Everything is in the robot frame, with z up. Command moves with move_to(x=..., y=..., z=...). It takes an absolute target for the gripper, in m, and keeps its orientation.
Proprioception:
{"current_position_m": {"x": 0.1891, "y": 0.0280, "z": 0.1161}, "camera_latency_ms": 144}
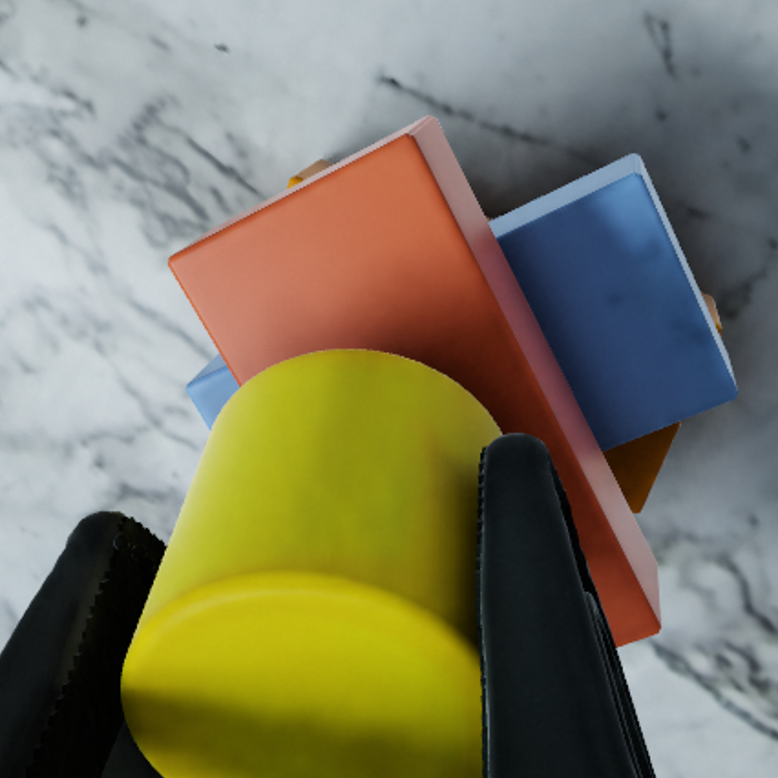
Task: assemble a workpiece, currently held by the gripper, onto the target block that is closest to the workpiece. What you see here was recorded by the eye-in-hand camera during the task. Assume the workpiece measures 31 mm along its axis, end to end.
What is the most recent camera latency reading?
144 ms

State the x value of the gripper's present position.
0.1891 m

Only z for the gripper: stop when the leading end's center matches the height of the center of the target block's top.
move_to(x=0.1891, y=0.0280, z=0.1062)

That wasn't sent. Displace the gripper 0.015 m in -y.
move_to(x=0.1891, y=0.0130, z=0.1161)
